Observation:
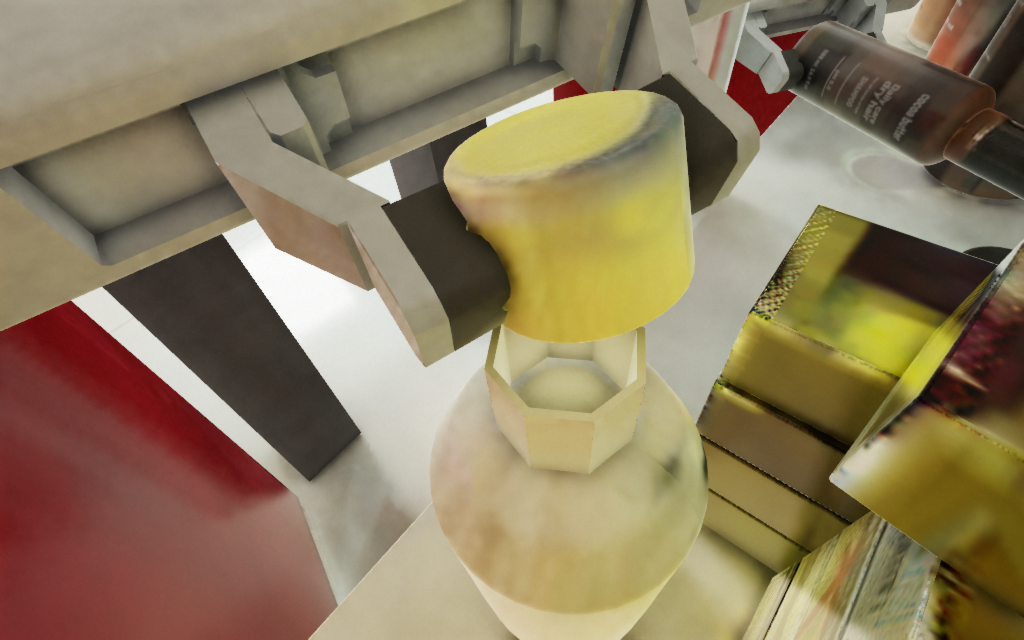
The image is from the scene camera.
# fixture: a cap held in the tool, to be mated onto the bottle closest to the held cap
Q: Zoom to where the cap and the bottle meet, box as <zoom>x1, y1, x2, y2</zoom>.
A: <zoom>380, 80, 820, 520</zoom>
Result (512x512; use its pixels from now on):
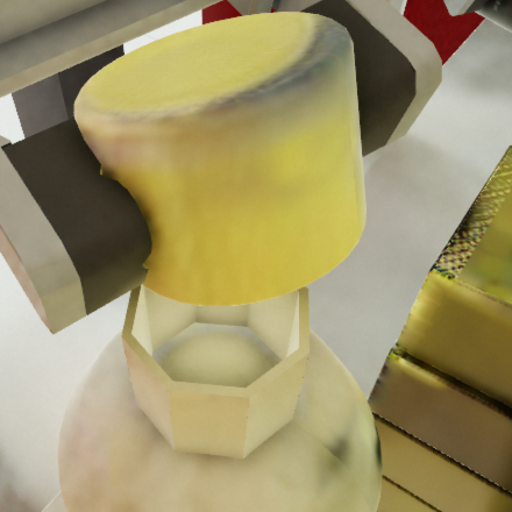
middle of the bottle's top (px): (216, 311)
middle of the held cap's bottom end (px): (241, 231)
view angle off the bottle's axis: 35 degrees
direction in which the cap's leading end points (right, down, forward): [0.26, 0.77, 0.58]
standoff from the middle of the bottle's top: 8.1 mm
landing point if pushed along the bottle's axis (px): (239, 267)
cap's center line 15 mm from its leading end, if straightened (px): (246, 149)
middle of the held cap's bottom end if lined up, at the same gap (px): (216, 277)

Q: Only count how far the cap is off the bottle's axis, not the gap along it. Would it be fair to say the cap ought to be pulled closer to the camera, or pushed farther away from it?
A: pulled

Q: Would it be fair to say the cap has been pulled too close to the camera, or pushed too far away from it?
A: pushed

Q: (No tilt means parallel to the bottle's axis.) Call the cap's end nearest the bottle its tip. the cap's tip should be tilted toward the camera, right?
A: no

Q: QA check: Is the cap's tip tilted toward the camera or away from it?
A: The tip is tilted 13° toward the camera.

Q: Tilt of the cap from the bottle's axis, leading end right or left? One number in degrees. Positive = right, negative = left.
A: 12
